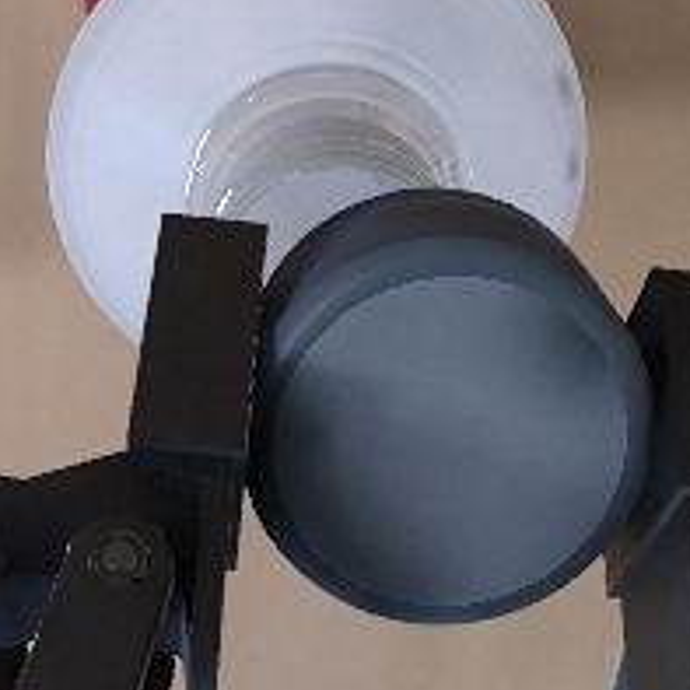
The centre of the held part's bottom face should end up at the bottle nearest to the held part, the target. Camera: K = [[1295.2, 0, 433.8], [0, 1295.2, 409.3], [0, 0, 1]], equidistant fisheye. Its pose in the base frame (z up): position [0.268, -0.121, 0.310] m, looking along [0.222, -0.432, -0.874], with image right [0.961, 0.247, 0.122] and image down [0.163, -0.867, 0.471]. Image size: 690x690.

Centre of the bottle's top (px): (337, 283)
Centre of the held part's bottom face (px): (428, 368)
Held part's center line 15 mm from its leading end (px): (448, 435)
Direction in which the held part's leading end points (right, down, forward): [-0.10, -0.36, 0.93]
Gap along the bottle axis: 17.2 mm
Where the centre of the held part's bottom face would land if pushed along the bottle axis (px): (407, 288)

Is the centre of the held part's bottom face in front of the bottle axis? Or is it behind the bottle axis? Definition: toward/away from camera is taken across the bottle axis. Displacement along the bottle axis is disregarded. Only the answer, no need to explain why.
Behind

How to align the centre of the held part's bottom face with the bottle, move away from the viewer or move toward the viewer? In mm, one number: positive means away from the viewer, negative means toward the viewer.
-2.0

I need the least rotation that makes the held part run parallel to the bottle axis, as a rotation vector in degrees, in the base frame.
[7, 3, 0]

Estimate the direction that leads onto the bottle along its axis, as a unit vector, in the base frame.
[0.00, 0.00, -1.00]

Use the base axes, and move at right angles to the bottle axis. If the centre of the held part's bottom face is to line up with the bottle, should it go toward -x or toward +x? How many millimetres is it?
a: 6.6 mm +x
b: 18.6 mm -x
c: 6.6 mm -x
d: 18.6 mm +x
c

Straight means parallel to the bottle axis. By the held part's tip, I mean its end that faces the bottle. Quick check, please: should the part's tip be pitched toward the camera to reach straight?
Yes

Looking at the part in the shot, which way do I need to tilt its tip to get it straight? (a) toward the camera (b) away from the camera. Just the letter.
a

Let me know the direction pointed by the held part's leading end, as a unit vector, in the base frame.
[0.05, -0.12, -0.99]

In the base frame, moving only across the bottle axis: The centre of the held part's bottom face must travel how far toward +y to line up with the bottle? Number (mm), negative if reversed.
-0.8
